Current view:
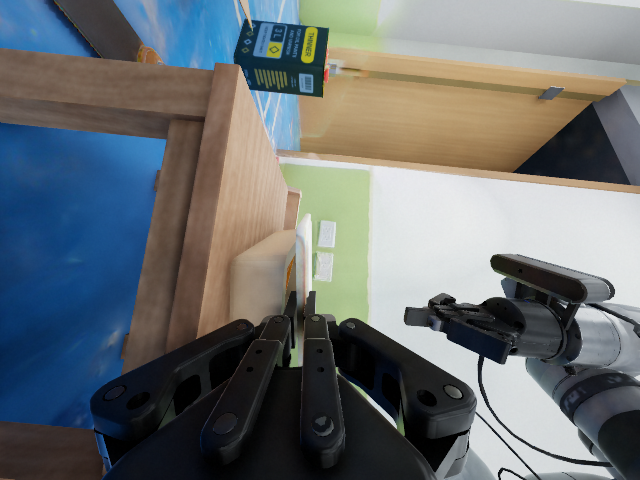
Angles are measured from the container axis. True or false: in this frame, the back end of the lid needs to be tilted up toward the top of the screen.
False

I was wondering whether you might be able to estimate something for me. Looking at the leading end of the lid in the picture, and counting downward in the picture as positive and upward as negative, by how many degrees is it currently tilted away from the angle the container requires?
+6.0°

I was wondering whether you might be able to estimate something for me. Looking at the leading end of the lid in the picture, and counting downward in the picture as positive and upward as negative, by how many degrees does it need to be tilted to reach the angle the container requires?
-6.0°

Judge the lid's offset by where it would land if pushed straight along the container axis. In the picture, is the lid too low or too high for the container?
It's too high in the picture.
